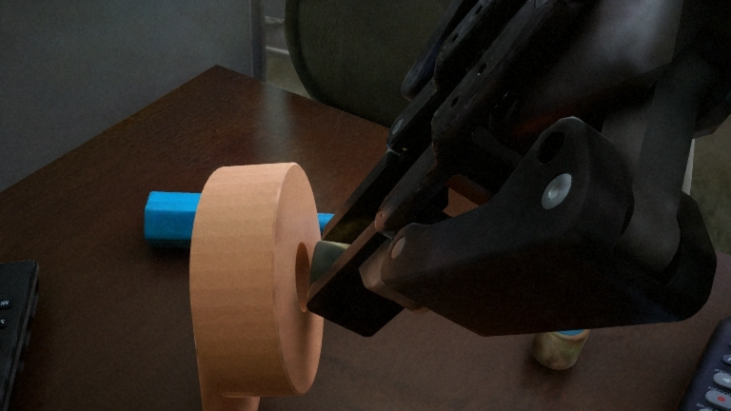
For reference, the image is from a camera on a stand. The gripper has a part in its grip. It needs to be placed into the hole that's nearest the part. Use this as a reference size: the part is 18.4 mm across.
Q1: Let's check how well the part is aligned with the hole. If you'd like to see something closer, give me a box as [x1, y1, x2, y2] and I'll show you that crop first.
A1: [210, 190, 370, 350]
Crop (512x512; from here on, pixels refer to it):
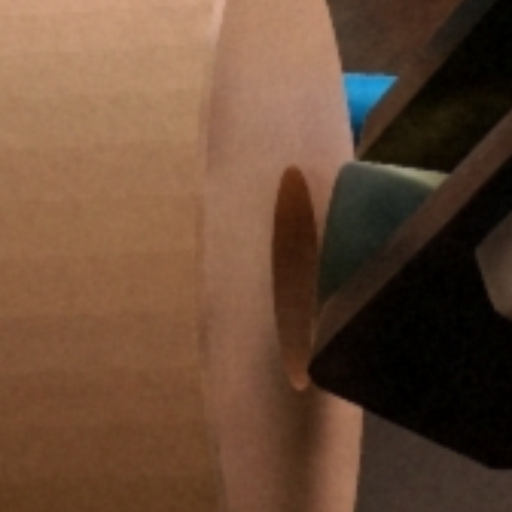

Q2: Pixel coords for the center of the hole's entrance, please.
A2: (297, 276)

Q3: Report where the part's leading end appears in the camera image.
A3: (327, 259)

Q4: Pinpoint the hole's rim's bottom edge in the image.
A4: (301, 390)

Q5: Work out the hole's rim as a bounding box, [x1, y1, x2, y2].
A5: [272, 164, 320, 389]

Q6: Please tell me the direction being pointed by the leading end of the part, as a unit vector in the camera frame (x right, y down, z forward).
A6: [-0.99, -0.14, 0.03]

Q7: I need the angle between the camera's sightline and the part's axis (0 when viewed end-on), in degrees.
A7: 84.7

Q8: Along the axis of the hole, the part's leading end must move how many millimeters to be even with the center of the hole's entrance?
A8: 2 mm

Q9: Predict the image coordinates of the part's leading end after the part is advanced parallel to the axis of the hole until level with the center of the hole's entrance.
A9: (303, 260)

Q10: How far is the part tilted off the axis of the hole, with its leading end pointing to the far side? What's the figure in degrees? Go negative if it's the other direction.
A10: -6.1

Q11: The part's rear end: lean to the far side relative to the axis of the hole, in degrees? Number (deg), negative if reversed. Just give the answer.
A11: 6.1

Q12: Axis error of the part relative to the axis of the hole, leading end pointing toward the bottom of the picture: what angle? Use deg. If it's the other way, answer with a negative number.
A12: -10.5

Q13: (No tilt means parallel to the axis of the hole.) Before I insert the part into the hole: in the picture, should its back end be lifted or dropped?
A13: Lifted

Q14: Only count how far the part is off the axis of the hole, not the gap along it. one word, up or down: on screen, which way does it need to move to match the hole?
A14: down

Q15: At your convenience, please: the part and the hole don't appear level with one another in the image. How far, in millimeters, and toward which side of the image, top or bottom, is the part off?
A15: Toward the top, 1 mm

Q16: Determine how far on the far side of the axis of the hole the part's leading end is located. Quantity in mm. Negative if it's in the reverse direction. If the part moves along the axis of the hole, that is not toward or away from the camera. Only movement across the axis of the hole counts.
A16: 3
